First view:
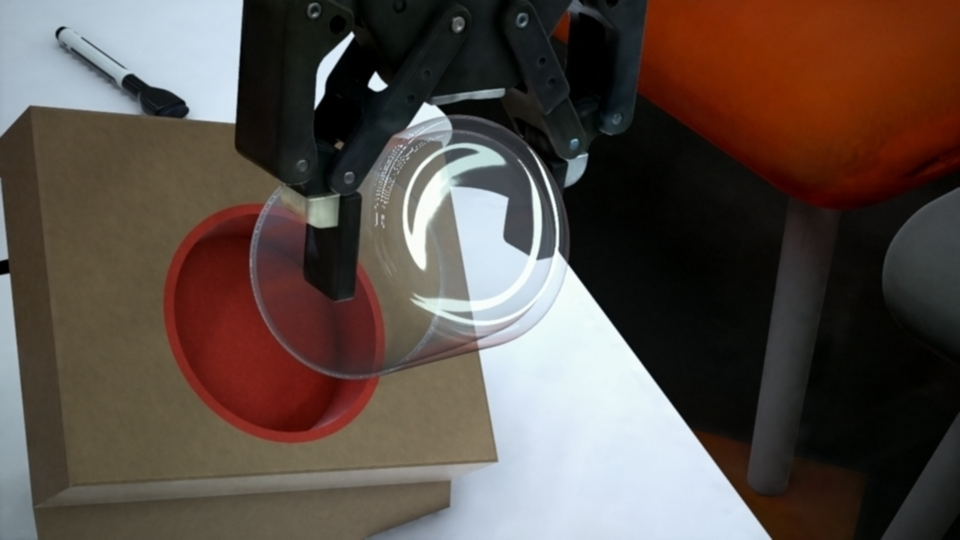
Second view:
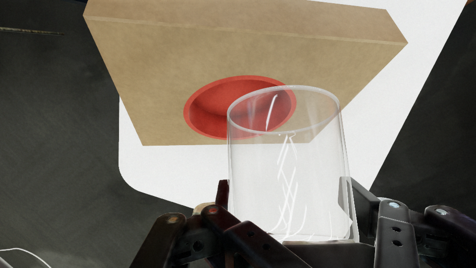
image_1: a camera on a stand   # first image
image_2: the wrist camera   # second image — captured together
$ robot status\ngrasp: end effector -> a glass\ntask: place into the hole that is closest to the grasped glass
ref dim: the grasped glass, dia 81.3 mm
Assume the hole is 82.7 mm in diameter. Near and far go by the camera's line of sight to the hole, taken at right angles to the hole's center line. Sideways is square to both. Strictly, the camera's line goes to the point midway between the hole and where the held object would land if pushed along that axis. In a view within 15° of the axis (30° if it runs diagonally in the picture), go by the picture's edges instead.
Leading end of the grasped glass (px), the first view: (349, 270)
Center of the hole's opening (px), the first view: (278, 320)
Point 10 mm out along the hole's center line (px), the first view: (292, 312)
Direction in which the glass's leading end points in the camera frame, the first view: [-0.54, 0.15, 0.83]
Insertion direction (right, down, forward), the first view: [-0.57, 0.31, 0.76]
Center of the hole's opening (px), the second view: (240, 114)
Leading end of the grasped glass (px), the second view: (280, 113)
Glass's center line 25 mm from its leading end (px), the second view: (283, 145)
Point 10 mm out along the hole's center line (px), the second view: (241, 125)
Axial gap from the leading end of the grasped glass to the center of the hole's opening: 9.9 mm
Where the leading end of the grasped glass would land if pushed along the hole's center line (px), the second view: (278, 102)
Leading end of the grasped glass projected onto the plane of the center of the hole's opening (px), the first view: (335, 278)
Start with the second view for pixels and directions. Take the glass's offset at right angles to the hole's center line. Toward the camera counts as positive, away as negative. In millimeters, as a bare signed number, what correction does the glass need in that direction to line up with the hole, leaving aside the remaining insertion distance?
-6.5
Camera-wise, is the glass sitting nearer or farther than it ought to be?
nearer
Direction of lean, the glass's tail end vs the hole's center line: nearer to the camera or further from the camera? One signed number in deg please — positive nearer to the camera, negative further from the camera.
-8
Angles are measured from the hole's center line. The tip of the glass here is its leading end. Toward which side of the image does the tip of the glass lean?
Right
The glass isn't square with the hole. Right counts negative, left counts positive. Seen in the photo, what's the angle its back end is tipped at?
7°
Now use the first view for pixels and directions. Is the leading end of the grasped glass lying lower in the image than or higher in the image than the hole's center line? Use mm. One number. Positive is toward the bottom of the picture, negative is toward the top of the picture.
-2.4
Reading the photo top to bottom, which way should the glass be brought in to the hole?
Toward the bottom
